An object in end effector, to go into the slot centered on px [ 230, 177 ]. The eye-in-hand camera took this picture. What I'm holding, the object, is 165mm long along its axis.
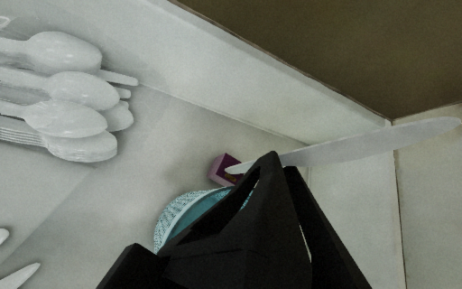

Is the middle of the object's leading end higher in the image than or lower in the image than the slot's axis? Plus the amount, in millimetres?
higher, 6.7 mm
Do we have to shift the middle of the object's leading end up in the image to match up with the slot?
no
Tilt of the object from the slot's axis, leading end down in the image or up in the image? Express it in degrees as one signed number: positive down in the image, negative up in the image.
-1
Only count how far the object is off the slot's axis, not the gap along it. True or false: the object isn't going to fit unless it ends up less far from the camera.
False
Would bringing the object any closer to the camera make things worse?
Yes
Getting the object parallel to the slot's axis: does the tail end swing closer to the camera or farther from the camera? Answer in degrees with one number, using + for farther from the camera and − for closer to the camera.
0
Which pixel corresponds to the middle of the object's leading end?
[227, 171]
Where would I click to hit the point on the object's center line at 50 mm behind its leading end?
[251, 167]
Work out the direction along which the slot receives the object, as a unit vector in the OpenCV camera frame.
[-0.41, 0.21, 0.89]
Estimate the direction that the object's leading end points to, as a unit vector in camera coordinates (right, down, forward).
[-0.40, 0.20, 0.89]
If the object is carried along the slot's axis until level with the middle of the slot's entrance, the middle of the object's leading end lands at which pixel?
[227, 171]
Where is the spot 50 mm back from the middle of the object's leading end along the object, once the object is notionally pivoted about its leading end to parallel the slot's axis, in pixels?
[251, 166]
